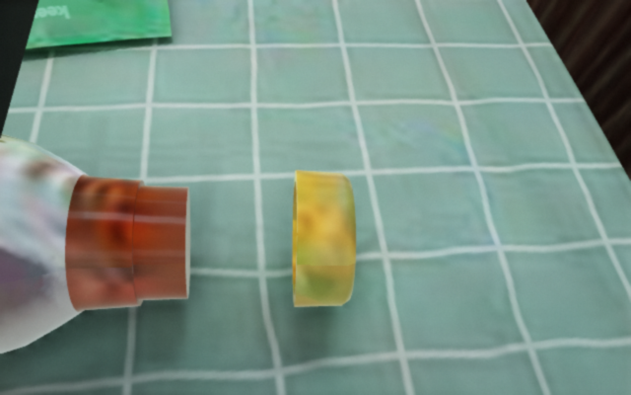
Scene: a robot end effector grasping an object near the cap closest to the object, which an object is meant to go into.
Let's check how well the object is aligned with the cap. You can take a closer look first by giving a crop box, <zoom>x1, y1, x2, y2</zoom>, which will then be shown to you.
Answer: <zoom>0, 15, 380, 395</zoom>
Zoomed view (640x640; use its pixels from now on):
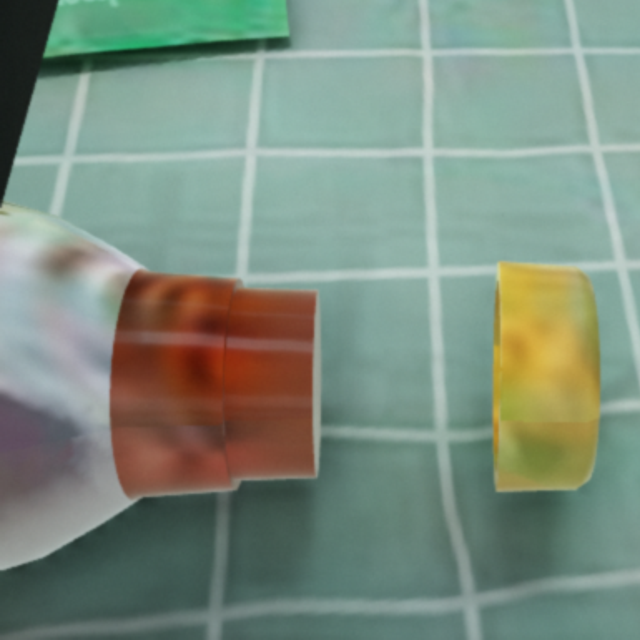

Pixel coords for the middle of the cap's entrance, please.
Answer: (497, 374)

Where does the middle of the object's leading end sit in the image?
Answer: (319, 382)

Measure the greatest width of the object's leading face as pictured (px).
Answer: 188

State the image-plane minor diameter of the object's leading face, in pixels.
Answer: 4

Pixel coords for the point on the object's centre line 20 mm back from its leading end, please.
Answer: (204, 384)

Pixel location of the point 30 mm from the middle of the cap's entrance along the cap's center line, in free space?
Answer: (334, 374)

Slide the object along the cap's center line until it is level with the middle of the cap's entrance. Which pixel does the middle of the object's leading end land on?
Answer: (496, 383)

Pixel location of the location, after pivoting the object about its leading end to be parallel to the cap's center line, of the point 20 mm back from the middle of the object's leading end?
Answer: (208, 382)

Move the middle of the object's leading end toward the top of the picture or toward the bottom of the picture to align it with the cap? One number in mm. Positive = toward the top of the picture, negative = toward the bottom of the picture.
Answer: 1.6

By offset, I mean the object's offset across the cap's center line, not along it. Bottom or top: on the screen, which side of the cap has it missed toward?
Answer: bottom

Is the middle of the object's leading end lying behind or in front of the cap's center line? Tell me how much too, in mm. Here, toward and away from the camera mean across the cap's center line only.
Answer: Unclear from this view: somewhere between 16.0 mm in front and 11.0 mm behind. I'd look again from closer, or from another side.

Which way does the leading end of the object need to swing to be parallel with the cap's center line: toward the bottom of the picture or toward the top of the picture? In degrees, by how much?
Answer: 1° down

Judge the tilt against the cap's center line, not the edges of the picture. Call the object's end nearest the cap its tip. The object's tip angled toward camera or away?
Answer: away

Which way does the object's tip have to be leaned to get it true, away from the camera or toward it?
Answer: Toward
